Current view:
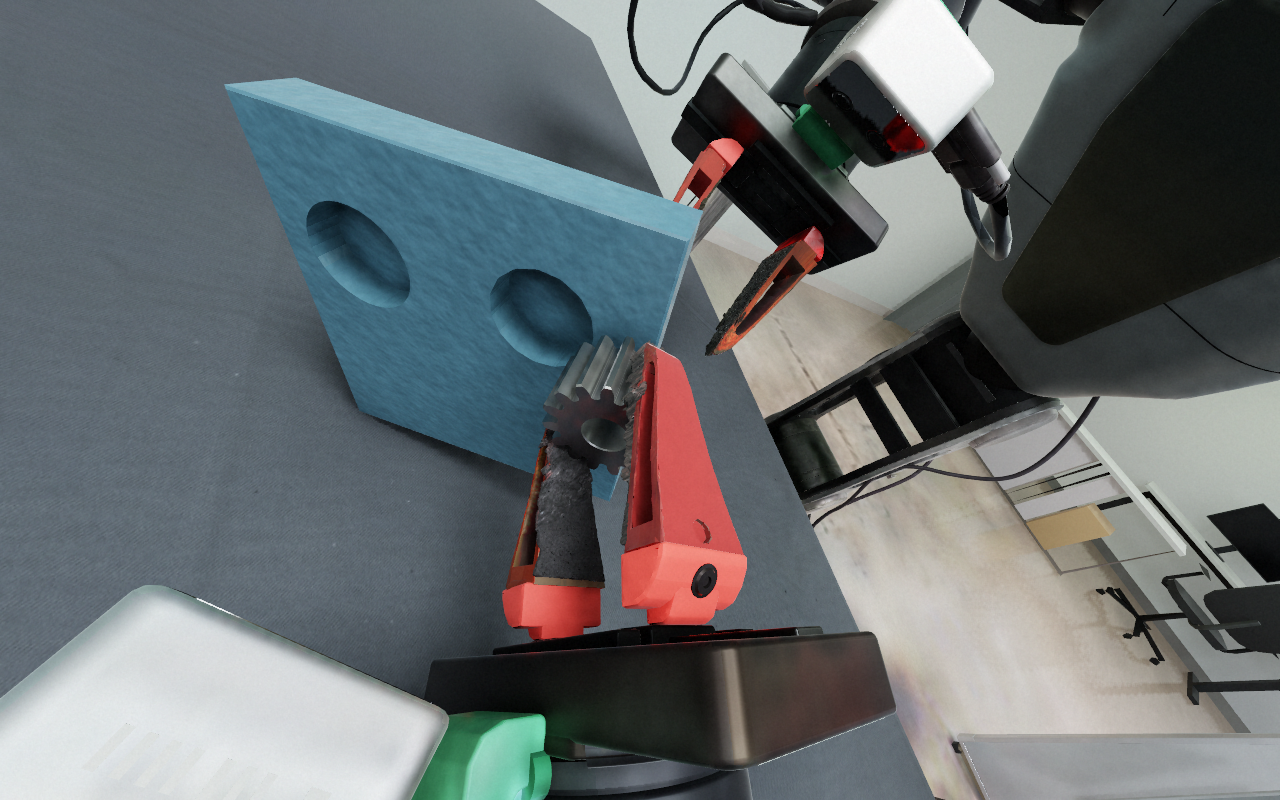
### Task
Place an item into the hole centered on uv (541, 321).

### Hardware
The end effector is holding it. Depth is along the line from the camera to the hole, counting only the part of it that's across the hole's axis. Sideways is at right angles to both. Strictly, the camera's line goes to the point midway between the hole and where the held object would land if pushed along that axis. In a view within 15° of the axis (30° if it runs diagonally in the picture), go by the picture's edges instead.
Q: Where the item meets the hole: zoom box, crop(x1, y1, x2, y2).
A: crop(390, 140, 900, 650)
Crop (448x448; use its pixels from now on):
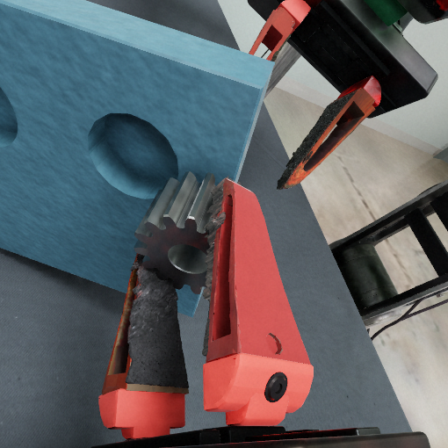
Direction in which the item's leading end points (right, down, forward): [0.22, -0.68, 0.70]
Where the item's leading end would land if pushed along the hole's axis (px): (216, 191)
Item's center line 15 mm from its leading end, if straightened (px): (194, 238)
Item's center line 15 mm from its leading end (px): (196, 239)
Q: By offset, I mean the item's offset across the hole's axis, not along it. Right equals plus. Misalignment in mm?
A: 38 mm
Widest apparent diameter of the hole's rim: 102 px
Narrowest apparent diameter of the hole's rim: 72 px
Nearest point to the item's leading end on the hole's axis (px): (116, 179)
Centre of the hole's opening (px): (132, 159)
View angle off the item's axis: 44.5°
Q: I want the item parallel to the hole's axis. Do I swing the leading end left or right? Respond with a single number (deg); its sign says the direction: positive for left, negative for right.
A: -2.8
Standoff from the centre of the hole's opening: 16 mm
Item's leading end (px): (206, 213)
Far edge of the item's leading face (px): (184, 240)
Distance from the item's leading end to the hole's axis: 40 mm
